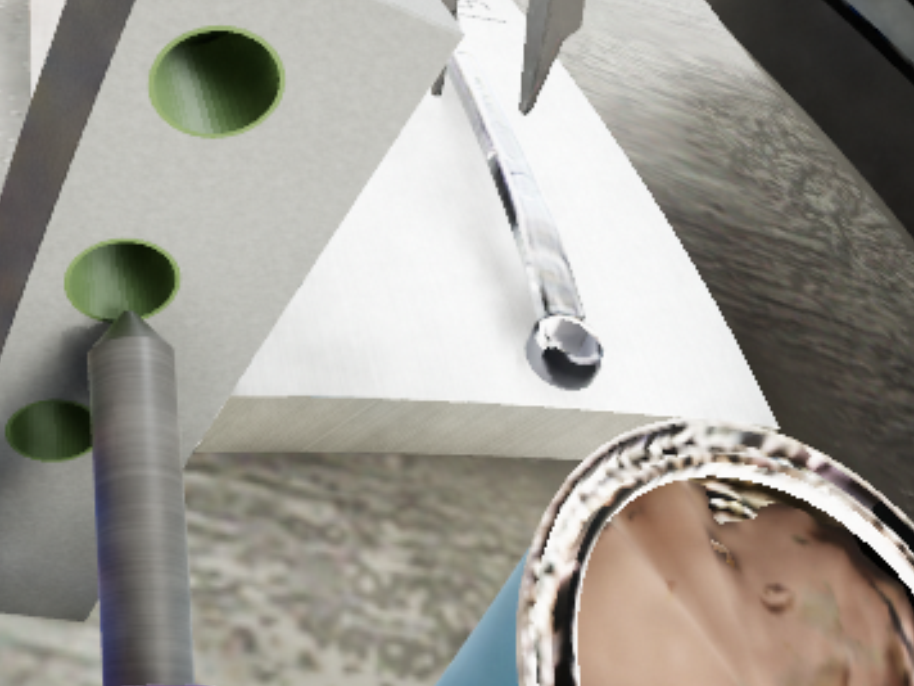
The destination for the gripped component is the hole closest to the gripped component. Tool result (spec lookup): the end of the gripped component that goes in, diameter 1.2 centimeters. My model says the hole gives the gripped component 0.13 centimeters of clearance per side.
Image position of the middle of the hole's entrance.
x=122, y=282
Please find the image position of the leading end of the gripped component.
x=128, y=313
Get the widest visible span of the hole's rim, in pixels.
107 px
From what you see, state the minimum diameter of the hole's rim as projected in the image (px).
77 px
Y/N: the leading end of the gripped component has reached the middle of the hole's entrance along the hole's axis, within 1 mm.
yes
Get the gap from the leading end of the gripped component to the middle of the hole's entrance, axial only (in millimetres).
0.4 mm
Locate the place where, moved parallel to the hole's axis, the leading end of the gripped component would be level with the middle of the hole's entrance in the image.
x=128, y=311
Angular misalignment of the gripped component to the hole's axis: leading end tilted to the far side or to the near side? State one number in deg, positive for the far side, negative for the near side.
-21
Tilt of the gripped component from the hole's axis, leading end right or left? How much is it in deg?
right, 2°
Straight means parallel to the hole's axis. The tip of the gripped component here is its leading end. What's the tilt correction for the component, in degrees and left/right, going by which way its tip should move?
2° left
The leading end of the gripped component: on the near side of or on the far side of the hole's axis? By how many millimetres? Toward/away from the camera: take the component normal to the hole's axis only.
far side, 5.7 mm
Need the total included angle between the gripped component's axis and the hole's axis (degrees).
21°
